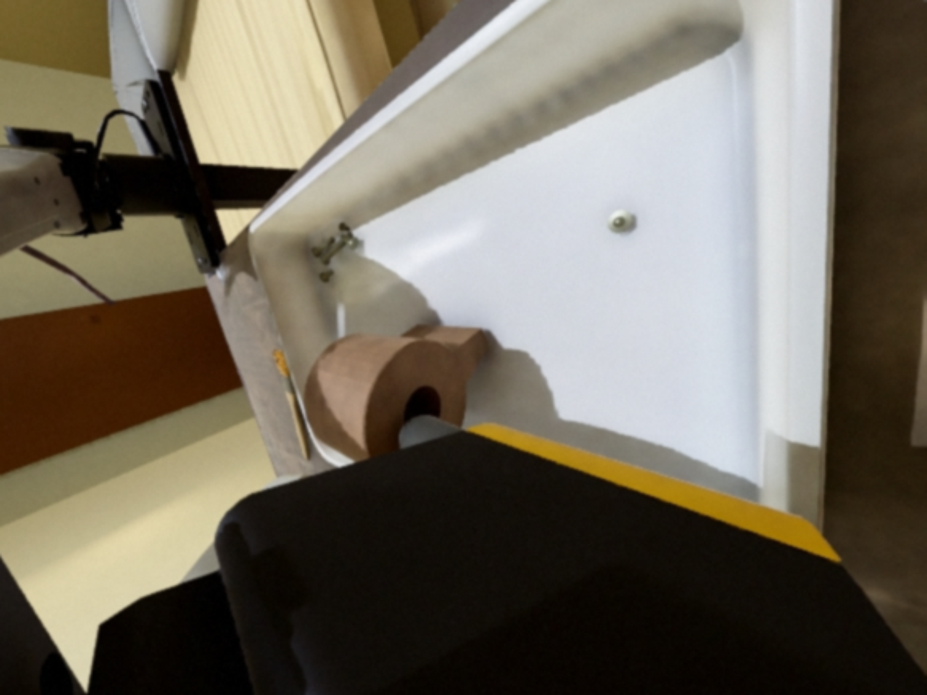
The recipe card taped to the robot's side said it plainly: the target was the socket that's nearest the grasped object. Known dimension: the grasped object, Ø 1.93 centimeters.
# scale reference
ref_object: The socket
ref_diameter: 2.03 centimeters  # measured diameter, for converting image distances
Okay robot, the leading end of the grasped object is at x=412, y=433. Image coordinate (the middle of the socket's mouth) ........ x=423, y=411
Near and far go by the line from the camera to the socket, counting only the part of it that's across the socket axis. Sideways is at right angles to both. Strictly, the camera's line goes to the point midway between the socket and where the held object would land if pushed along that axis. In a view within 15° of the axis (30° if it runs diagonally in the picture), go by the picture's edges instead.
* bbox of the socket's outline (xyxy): [403, 385, 440, 438]
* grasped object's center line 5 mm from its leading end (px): x=420, y=438
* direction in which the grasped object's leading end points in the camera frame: [-0.52, -0.12, 0.84]
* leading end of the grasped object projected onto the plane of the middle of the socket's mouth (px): x=410, y=432
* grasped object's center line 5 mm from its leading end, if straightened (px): x=422, y=437
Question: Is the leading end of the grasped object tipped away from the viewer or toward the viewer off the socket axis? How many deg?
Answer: away, 12°
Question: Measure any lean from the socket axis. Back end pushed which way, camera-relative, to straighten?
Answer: Away from the camera.
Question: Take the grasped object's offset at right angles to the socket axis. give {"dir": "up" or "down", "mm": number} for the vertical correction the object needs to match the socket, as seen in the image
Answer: {"dir": "up", "mm": 8.6}
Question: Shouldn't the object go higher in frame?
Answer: Yes
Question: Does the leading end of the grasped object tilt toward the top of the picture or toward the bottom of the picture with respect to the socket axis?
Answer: up
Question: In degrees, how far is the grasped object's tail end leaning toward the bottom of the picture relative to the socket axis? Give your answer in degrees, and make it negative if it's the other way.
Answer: 7
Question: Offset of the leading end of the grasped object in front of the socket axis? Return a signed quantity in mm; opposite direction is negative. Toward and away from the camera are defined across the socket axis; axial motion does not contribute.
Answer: 3.1
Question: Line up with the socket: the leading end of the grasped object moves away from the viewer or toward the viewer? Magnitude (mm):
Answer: away, 3.1 mm
